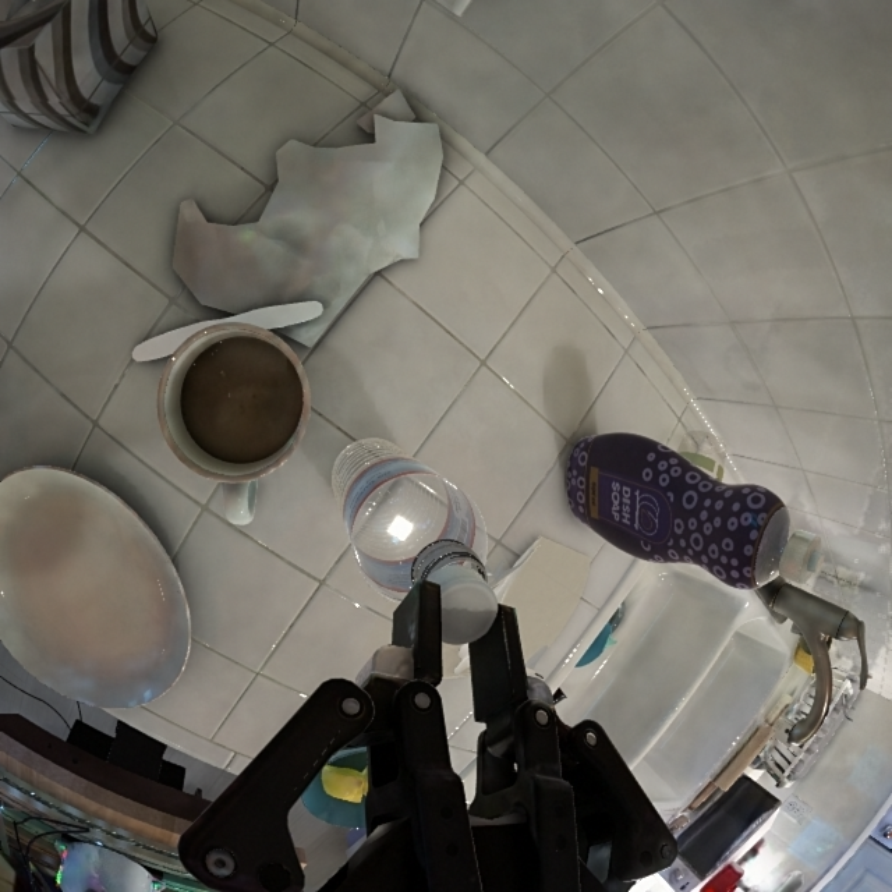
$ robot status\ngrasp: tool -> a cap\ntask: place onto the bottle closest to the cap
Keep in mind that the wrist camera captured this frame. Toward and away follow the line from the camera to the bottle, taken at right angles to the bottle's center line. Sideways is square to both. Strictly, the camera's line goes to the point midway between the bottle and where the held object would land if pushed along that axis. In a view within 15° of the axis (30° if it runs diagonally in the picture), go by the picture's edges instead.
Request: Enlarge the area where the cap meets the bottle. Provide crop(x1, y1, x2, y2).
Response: crop(360, 520, 520, 680)
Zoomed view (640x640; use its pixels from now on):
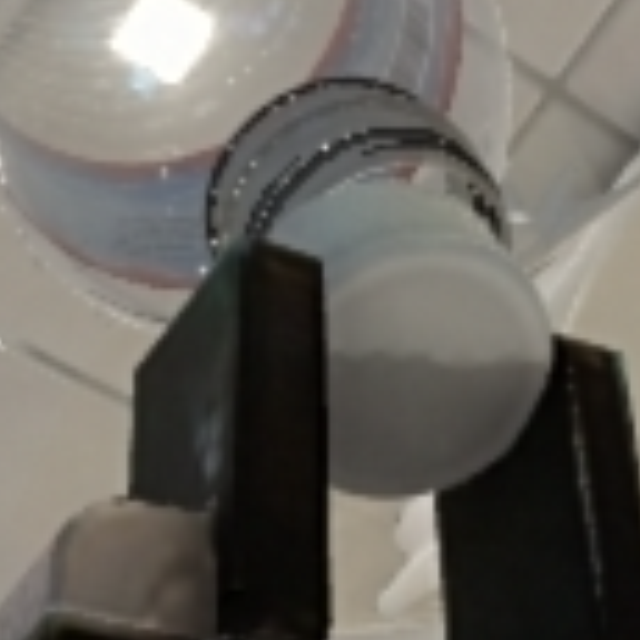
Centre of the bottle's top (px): [394, 276]
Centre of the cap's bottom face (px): [371, 312]
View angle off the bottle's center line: 34°
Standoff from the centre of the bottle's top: 3.0 mm
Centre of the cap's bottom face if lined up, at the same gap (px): [406, 290]
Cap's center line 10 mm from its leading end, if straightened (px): [411, 365]
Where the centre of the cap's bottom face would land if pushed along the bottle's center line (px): [359, 297]

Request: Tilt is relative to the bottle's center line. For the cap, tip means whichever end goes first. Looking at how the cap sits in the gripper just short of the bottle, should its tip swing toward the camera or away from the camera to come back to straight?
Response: Its tip should swing 4° toward the camera.

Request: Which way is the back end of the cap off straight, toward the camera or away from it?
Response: Toward the camera, by 4°.

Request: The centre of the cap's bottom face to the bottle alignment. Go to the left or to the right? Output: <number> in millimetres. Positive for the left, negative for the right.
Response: -3.7

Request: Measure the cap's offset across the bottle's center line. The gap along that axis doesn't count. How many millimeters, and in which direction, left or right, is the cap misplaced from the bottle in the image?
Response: 3.7 mm, left
